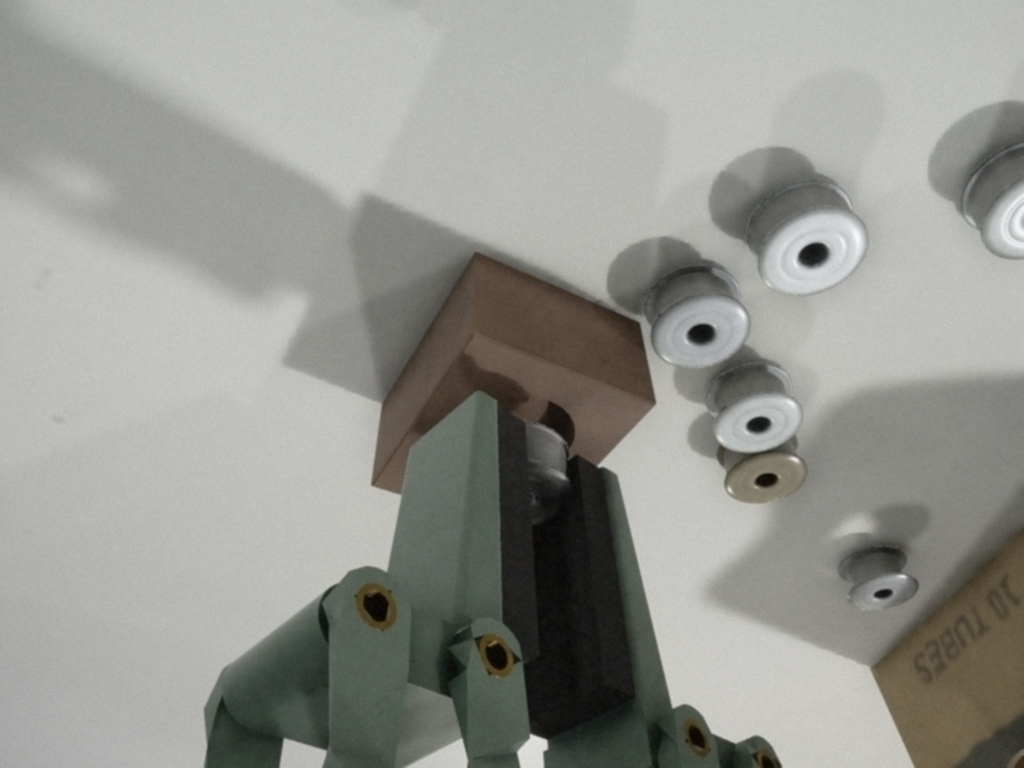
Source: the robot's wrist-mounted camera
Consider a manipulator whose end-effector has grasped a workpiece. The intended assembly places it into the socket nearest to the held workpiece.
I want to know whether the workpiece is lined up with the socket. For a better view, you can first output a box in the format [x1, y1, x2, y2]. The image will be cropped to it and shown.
[470, 290, 720, 540]
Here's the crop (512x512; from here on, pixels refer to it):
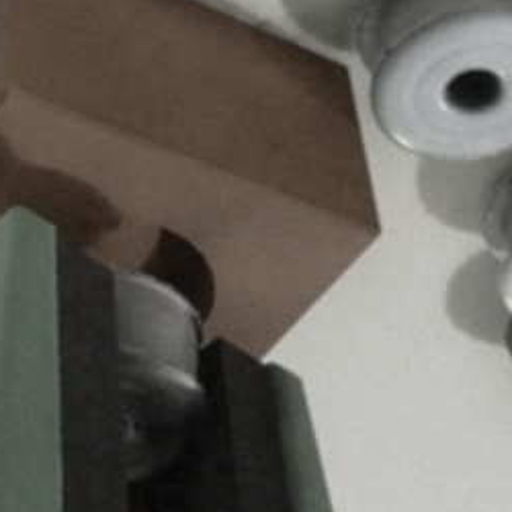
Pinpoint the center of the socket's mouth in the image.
(101, 296)
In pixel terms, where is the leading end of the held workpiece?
(94, 335)
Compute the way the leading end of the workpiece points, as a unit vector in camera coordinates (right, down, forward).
[-0.02, -0.70, 0.71]
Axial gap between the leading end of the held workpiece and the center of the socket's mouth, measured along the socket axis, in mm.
8 mm
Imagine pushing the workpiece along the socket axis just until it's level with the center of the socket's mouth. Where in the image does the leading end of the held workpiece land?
(93, 274)
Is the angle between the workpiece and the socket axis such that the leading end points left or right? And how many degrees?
0°
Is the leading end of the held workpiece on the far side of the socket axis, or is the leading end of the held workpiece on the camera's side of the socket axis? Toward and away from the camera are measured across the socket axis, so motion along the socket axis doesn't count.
Camera's side
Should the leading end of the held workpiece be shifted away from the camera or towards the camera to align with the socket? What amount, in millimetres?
4 mm away
